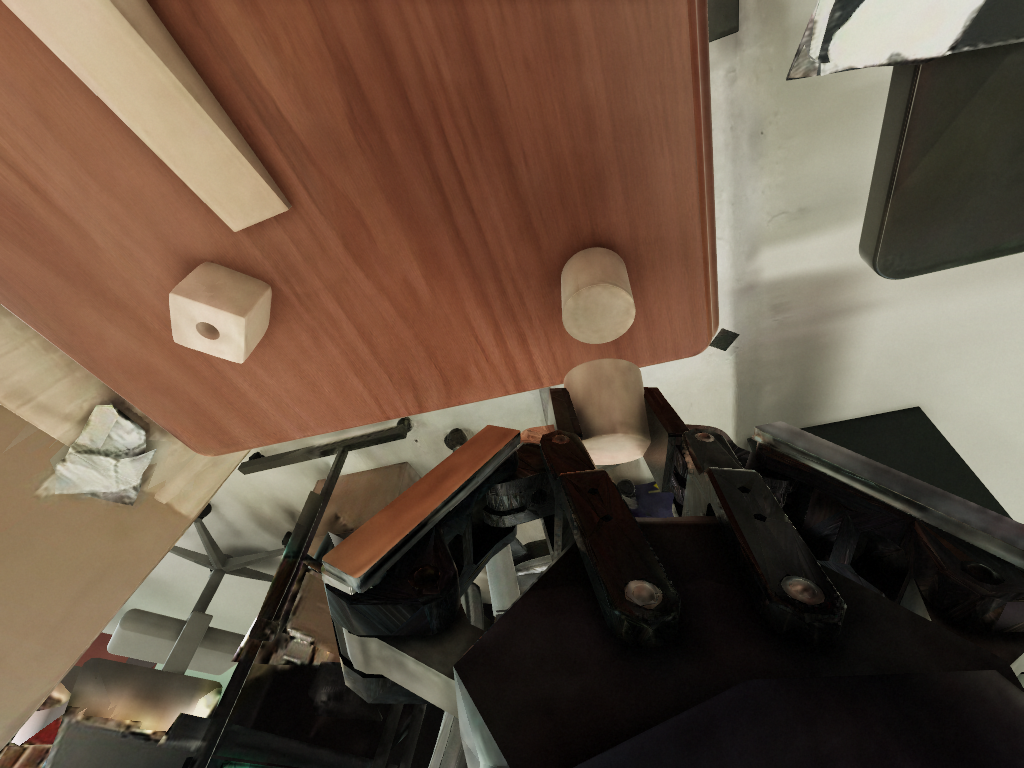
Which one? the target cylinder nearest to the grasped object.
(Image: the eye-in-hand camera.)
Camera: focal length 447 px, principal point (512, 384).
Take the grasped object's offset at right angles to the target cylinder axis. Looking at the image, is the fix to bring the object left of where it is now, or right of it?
The fix is to bring it right.
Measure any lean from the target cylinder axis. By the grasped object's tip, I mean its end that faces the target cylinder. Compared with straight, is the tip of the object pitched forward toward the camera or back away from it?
The tip is pitched forward toward the camera.
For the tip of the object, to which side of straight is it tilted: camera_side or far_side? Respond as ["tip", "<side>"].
["tip", "camera_side"]
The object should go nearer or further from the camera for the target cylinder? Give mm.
Nearer, 12.1 mm.
